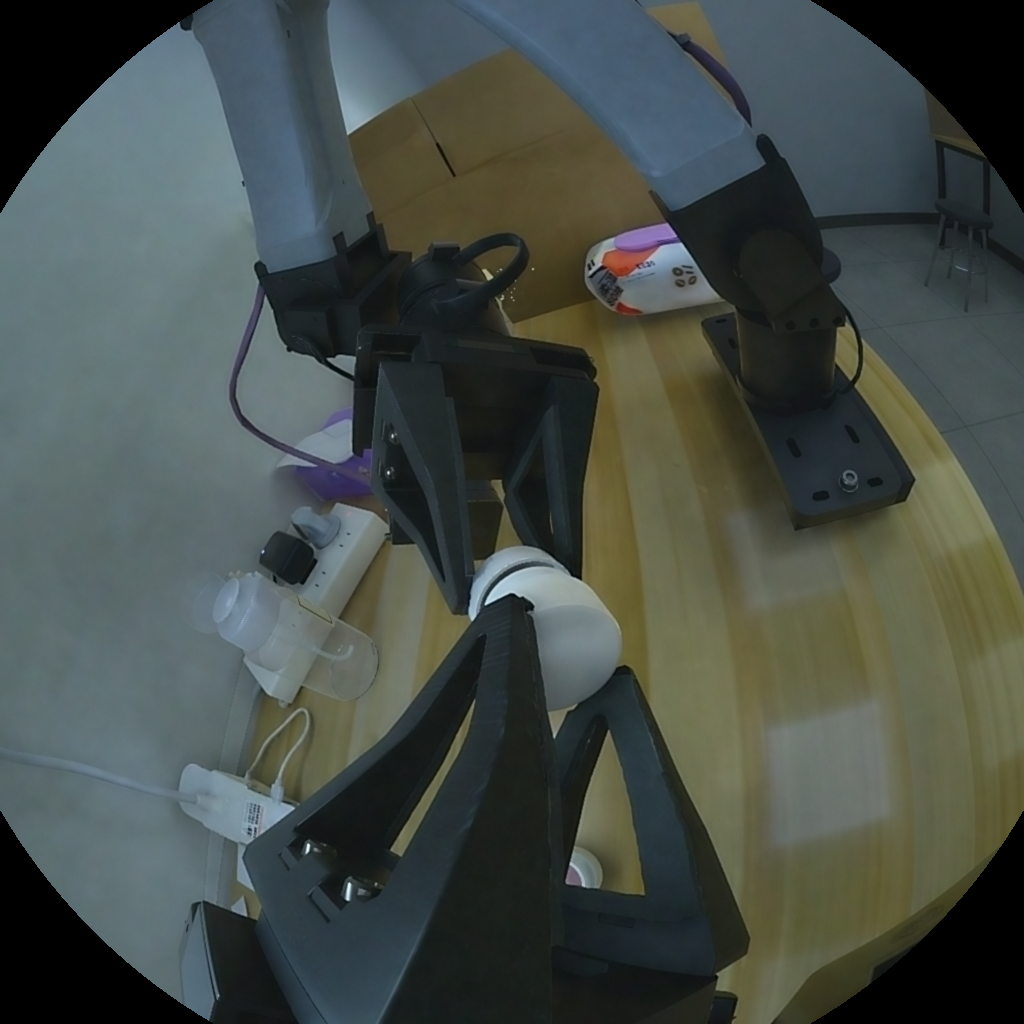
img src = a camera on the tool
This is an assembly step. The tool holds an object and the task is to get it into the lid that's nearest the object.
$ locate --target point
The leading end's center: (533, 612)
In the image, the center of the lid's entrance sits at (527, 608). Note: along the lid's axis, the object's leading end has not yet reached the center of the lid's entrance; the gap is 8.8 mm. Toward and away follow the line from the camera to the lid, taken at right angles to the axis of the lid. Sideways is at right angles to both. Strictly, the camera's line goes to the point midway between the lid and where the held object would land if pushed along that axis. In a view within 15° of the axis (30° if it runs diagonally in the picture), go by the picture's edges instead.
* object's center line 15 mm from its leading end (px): (548, 643)
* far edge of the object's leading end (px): (558, 641)
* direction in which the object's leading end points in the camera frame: [-0.20, -0.31, 0.93]
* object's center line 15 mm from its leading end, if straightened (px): (557, 639)
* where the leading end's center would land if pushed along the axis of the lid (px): (522, 598)

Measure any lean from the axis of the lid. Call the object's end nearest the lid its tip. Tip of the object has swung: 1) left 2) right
2

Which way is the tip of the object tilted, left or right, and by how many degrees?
Right, 9 degrees

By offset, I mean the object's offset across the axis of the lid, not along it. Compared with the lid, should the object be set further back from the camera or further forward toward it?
Further back
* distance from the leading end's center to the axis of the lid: 4 mm
